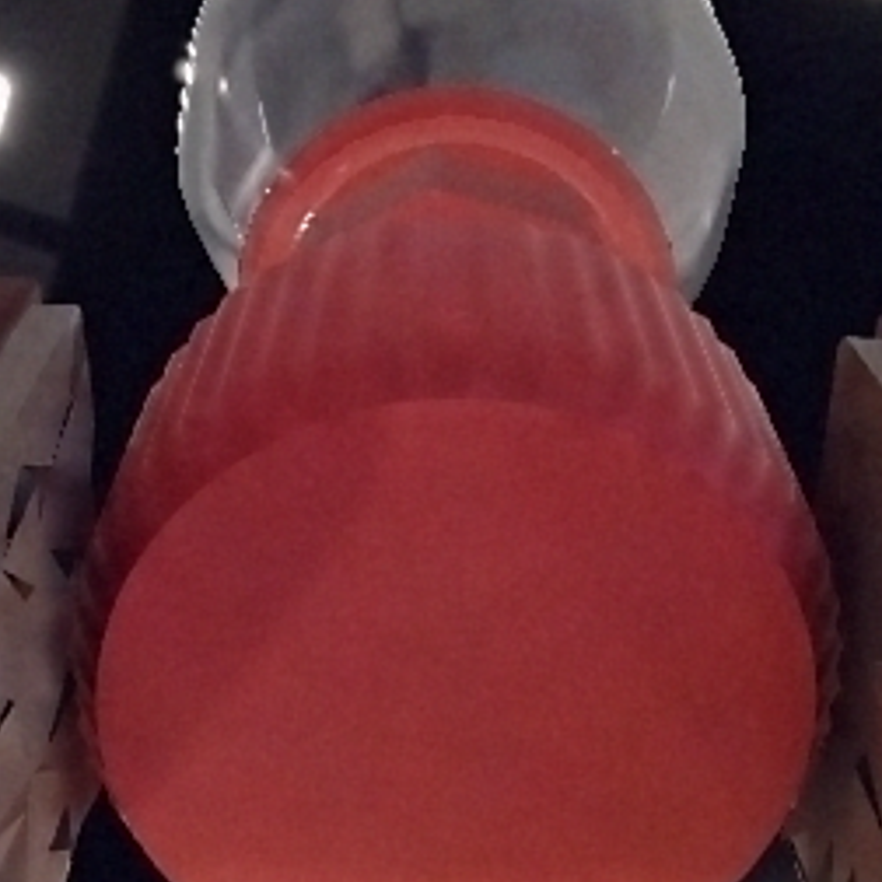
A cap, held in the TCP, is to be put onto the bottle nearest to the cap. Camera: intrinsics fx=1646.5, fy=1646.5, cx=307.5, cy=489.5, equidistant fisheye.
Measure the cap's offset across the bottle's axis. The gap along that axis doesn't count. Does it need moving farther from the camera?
Yes.
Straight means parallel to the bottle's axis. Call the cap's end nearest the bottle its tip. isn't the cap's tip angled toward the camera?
yes
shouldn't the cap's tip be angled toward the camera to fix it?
no
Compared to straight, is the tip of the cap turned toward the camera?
Yes
